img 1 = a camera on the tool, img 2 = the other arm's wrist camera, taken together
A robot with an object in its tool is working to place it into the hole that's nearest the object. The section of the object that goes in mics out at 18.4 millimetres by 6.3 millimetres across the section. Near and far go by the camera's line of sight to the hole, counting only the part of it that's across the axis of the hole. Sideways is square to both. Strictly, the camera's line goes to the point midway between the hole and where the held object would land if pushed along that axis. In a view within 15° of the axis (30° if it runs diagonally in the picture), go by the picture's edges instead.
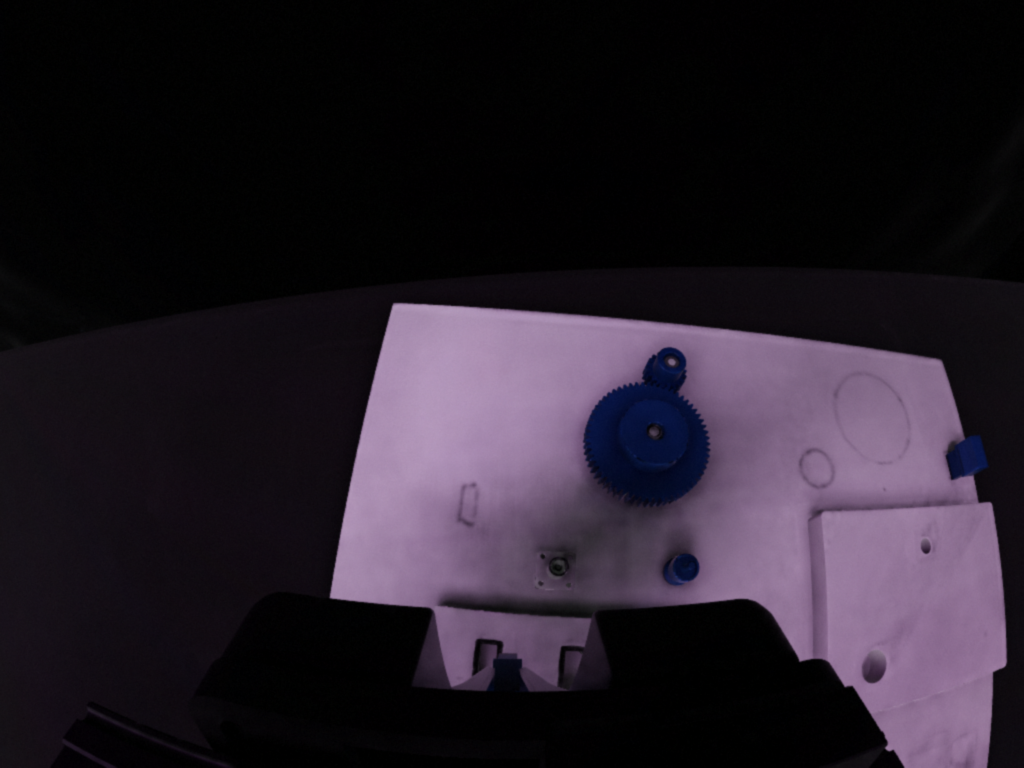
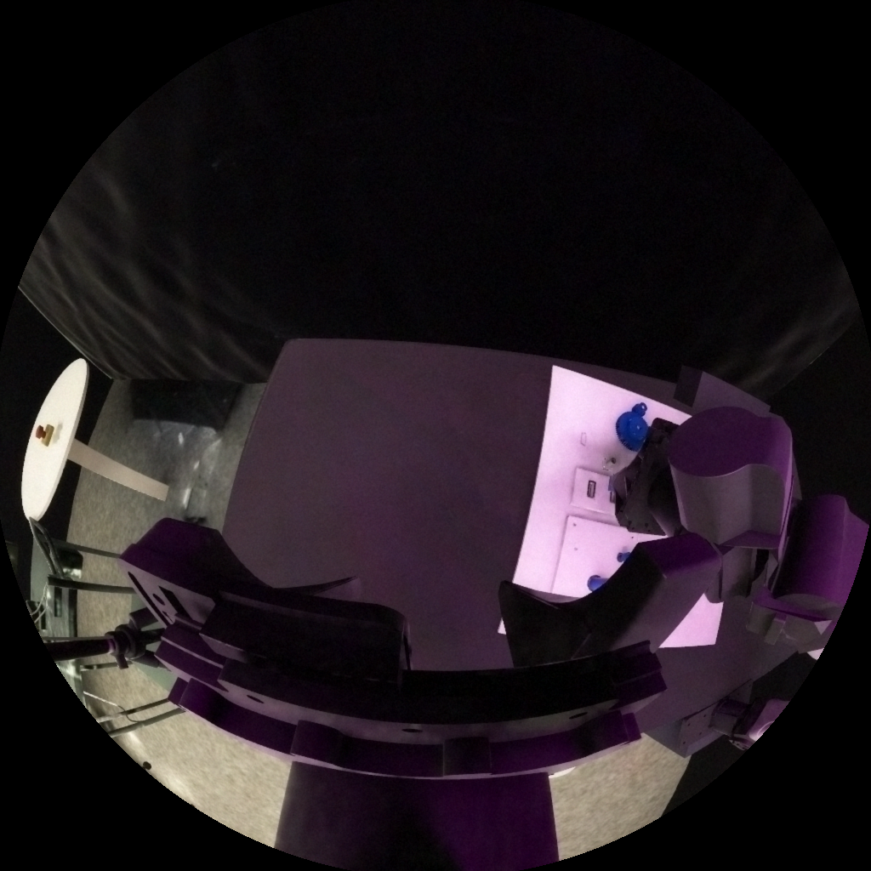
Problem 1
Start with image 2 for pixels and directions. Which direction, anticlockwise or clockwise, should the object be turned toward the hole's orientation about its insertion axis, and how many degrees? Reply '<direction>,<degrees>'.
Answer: clockwise,4
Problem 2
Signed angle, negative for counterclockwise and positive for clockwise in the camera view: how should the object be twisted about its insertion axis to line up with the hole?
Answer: 4°
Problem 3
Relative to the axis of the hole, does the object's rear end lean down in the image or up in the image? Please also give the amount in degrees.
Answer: Hard to tell from this view: probably between 2° down and 35° down. I'd look again from closer, or from another side.
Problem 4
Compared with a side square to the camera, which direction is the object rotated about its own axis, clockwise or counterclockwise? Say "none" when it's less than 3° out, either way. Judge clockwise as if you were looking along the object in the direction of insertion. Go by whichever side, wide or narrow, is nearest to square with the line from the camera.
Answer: clockwise
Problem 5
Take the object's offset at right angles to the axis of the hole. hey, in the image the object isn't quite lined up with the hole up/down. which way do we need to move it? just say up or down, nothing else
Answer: up
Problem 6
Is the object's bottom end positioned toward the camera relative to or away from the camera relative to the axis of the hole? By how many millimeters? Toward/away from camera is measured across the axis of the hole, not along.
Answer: away, 7 mm
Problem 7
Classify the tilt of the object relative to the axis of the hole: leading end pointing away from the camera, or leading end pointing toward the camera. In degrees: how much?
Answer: Can't tell exactly from this view: somewhere between 13° toward and 20° away. A closer look or another angle would help.
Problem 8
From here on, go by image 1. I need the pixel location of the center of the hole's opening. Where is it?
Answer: [486, 666]
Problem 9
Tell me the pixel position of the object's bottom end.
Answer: [507, 677]
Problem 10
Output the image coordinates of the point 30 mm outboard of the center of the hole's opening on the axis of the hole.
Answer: [482, 672]
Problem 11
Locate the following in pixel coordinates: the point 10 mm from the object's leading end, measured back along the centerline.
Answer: [507, 687]
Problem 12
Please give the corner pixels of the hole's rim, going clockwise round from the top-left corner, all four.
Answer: [480, 643], [497, 645], [493, 688], [475, 687]
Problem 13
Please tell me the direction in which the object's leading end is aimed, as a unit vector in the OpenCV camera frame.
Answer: [0.01, 0.26, 0.97]
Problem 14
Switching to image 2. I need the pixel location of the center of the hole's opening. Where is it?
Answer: [591, 489]
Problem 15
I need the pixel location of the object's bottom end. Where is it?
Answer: [610, 483]
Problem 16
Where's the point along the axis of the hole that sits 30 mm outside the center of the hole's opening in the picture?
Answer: [602, 483]
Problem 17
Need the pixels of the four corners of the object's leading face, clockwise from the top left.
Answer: [609, 475], [614, 476], [612, 491], [607, 491]
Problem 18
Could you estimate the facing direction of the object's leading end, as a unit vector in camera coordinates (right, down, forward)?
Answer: [0.06, 0.18, 0.98]
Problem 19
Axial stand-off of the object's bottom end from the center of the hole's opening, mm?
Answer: Unclear at this size: about 17 to 59 mm. A closer look would help.
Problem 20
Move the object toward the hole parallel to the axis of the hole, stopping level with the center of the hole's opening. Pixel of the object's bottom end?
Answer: [597, 491]
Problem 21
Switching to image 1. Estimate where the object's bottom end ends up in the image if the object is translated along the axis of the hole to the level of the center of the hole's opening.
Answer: [508, 669]
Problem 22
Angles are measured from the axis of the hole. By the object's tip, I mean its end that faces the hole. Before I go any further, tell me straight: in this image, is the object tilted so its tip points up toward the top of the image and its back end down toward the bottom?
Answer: Yes
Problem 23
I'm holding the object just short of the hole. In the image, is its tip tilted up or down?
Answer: Up
